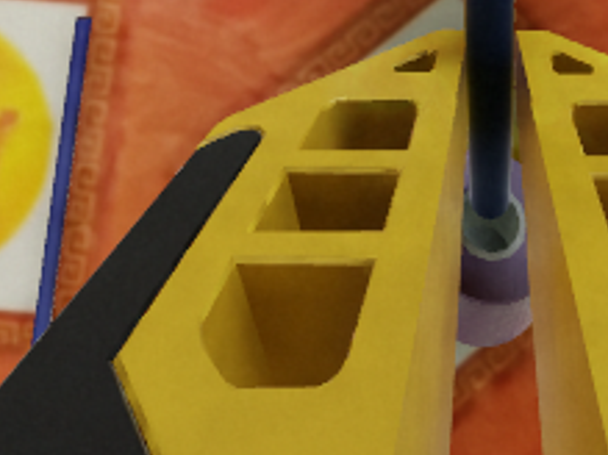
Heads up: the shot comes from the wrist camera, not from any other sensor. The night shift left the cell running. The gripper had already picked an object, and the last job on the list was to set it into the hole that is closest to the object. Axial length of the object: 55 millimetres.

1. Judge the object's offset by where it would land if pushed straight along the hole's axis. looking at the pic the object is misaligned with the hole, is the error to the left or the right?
to the left
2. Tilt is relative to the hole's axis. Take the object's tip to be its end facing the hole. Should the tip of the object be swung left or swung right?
It should be swung left.
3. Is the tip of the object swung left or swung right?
It's swung right.
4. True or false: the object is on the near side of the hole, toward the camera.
False
